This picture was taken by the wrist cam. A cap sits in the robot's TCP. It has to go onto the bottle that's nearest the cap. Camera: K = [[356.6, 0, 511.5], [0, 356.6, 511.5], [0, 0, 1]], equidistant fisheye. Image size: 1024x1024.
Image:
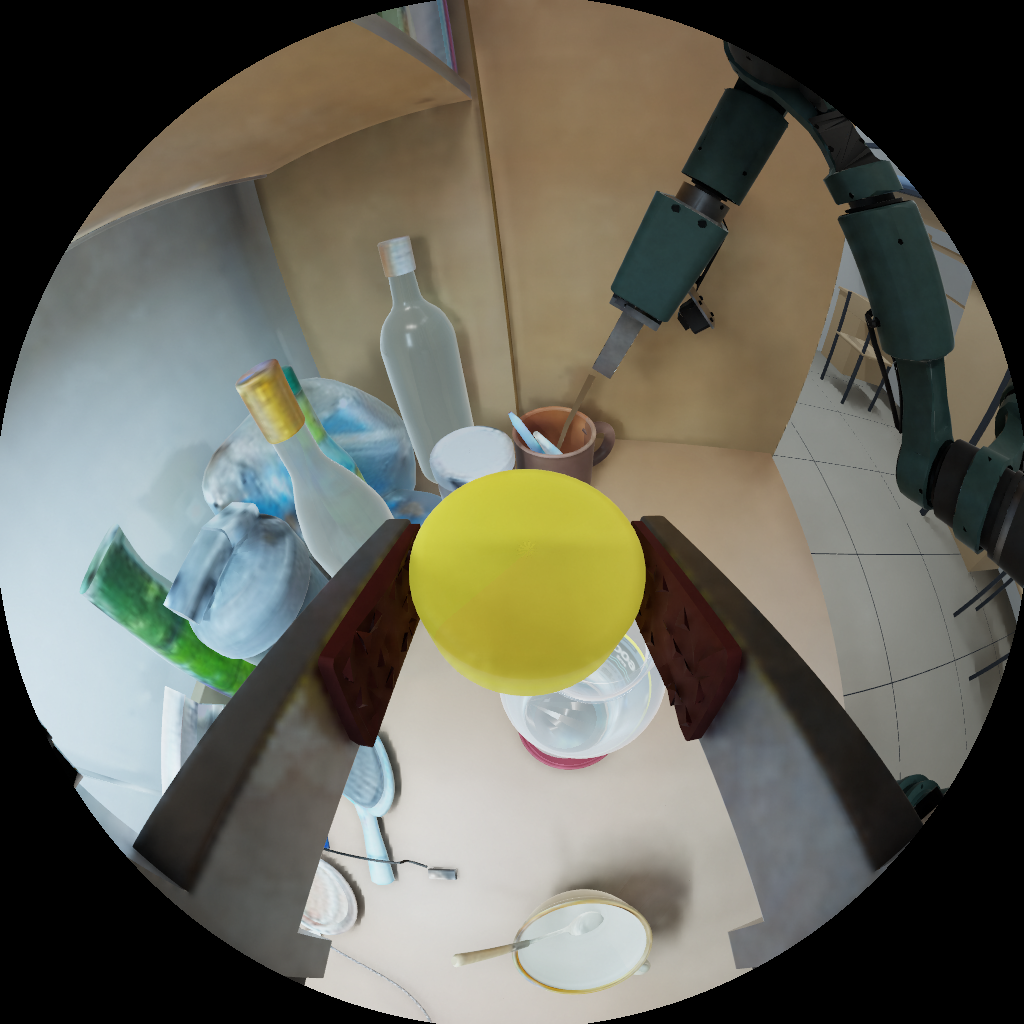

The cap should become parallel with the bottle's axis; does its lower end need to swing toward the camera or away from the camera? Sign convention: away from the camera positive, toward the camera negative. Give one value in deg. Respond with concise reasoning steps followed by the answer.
Lower end at (526, 596)
10 mm back along its center line: (527, 572)
If it were straight, that would be at (522, 571)
The difference has a component of 0.6 px toward the camera
At about 4.98 px/mm, that's 0.6 / 4.98 = 0.1 mm
Its rear end leans asin(0.1 / 10) = 1° that way, so its lower end points away from the camera
=> -1

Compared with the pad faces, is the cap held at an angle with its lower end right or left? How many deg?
1° left

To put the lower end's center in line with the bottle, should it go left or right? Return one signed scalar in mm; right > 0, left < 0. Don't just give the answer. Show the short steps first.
Lower end at (526, 596), bottle at (601, 624)
Gap along the axis ≈ 26.9 mm
Pushed straight on, it lands at (532, 639)
Its miss has a component of 67.0 px left
Scale that way ≈ 3.73 px/mm
Offset = 67.0 / 3.73 = 18.0 mm
=> 18.0

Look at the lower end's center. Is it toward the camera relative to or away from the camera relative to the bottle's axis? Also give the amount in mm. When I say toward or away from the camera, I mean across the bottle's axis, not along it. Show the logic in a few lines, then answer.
Lower end at (526, 596), bottle at (601, 624)
Gap along the axis ≈ 26.9 mm
Pushed straight on, it lands at (532, 639)
Its miss has a component of 22.9 px toward the camera
Scale that way ≈ 3.46 px/mm
Offset = 22.9 / 3.46 = 6.6 mm
=> 6.6 mm toward
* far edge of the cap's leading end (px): (540, 516)
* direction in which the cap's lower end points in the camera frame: [0.01, 0.62, 0.79]
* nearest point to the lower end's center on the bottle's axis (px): (617, 575)
